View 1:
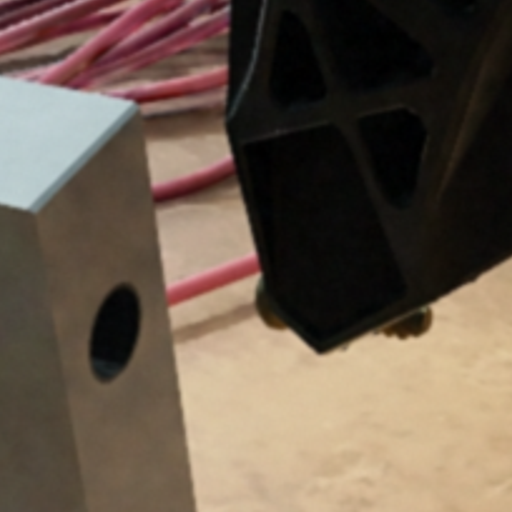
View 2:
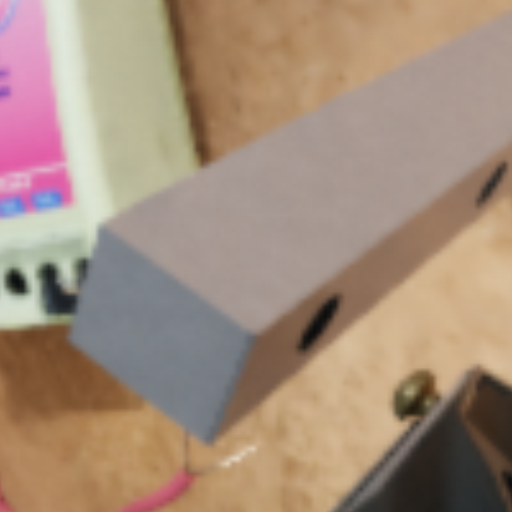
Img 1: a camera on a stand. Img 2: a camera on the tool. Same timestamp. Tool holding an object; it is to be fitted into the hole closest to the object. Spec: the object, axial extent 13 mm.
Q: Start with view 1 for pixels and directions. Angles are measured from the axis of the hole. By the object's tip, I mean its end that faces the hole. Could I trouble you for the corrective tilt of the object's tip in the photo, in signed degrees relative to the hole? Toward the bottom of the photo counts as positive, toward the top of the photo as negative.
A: -1.7°
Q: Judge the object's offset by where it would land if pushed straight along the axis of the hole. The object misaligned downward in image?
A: No
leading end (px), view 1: (263, 289)
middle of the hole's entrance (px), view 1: (115, 333)
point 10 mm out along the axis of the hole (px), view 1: (228, 361)
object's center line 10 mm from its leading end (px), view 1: (384, 313)
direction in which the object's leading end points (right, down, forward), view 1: [-0.82, -0.17, 0.55]
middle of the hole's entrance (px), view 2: (319, 323)
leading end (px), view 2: (401, 385)
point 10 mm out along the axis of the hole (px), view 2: (396, 377)
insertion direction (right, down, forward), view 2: [-0.82, -0.54, 0.17]
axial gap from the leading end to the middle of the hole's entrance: 11.7 mm
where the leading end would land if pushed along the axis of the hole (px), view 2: (305, 319)
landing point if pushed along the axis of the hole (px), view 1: (129, 259)
